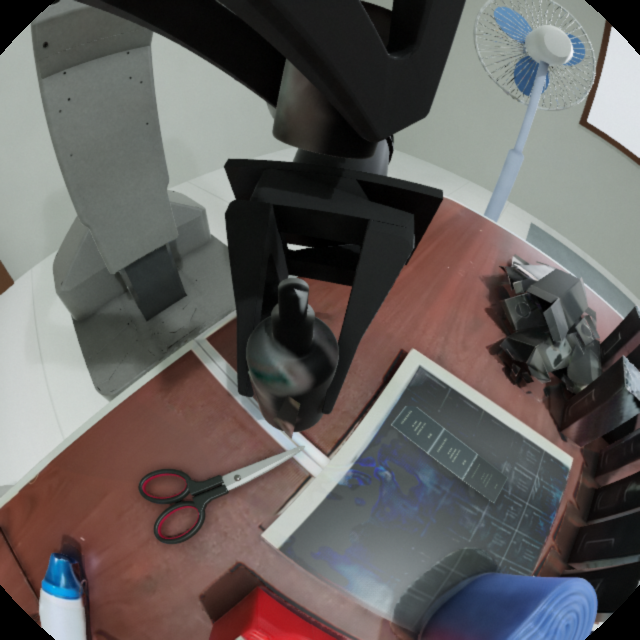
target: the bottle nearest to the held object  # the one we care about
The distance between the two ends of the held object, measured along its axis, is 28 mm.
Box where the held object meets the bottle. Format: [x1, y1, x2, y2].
[230, 90, 530, 390]
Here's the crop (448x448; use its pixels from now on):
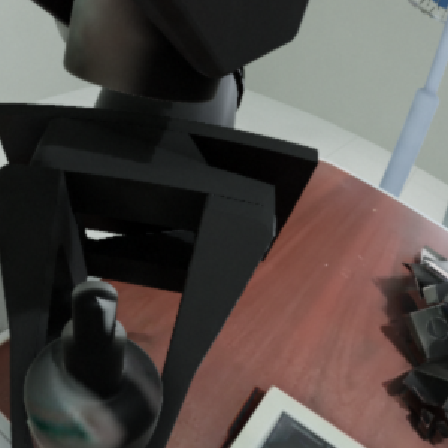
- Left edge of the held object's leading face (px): (62, 65)
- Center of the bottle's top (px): (94, 295)
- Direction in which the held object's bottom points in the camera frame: [-0.21, 0.65, 0.73]
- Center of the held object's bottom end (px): (139, 78)
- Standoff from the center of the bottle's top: 42 mm
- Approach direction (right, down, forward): [-0.07, 0.63, 0.77]
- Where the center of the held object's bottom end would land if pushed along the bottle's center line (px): (122, 298)
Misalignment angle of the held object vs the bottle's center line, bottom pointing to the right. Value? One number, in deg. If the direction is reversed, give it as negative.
-8.5
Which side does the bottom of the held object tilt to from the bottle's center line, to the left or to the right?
Left
